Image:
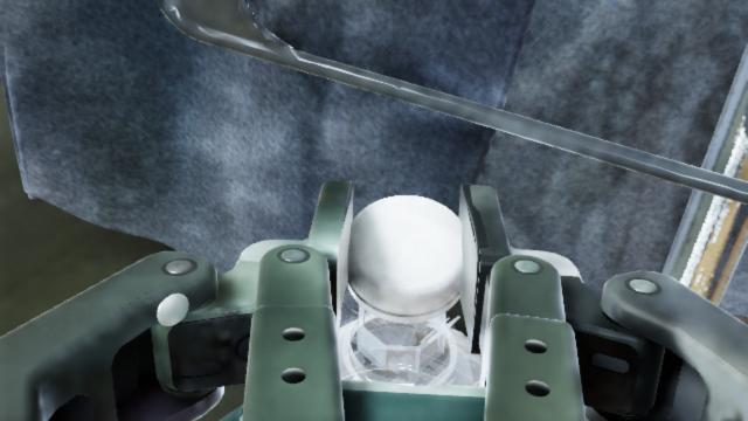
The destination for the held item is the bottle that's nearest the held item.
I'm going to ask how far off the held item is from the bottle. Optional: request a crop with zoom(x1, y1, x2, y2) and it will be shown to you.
zoom(300, 190, 480, 370)
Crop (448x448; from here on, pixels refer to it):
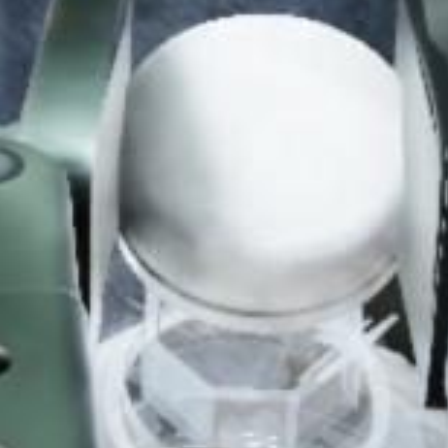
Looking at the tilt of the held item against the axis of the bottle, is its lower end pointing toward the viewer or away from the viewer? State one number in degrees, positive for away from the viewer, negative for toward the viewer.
11
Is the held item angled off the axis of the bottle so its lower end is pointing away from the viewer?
Yes
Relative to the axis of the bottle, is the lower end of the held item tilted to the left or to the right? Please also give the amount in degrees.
0 deg
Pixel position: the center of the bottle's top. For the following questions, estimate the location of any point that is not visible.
[252, 314]
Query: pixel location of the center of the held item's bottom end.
[262, 202]
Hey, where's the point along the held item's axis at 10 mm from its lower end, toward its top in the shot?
[266, 138]
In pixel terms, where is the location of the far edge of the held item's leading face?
[269, 84]
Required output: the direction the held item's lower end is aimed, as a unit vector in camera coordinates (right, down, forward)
[0.00, 0.63, 0.77]
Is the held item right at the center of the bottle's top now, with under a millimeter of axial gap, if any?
No
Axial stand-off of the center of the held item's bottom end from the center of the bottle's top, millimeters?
15.5 mm
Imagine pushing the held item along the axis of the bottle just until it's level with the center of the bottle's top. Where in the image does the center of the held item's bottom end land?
[255, 314]
